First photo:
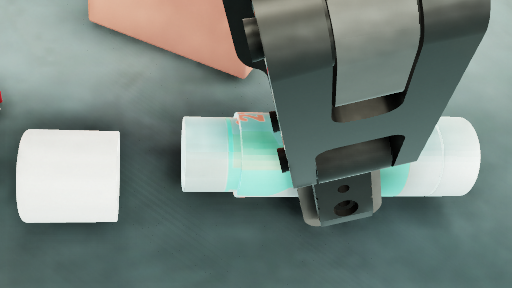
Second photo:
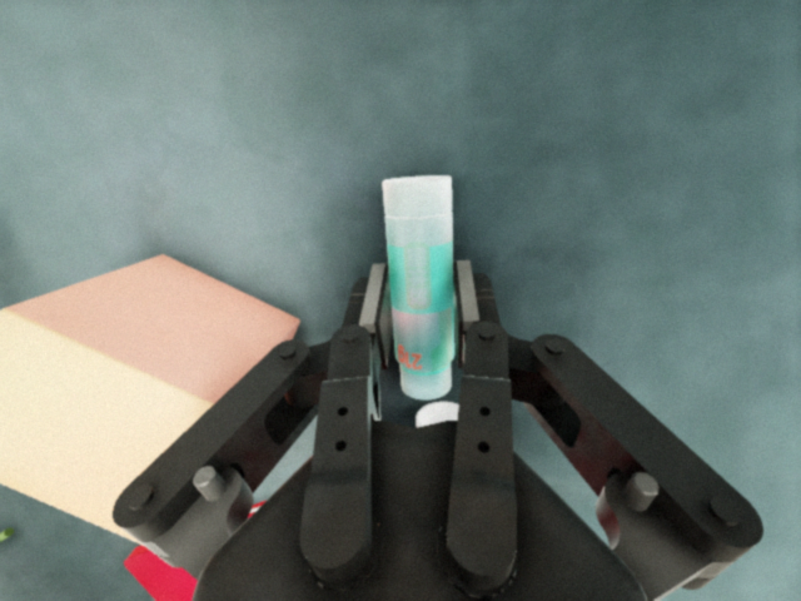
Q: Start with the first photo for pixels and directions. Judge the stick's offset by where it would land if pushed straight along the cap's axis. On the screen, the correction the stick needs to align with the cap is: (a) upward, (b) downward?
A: (b) downward

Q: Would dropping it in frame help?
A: Yes

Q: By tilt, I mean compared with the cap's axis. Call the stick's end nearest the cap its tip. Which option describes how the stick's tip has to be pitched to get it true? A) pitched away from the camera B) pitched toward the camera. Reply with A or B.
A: B

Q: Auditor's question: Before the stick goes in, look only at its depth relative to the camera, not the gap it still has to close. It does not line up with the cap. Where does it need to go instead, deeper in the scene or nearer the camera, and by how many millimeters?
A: Nearer the camera, 2.7 mm
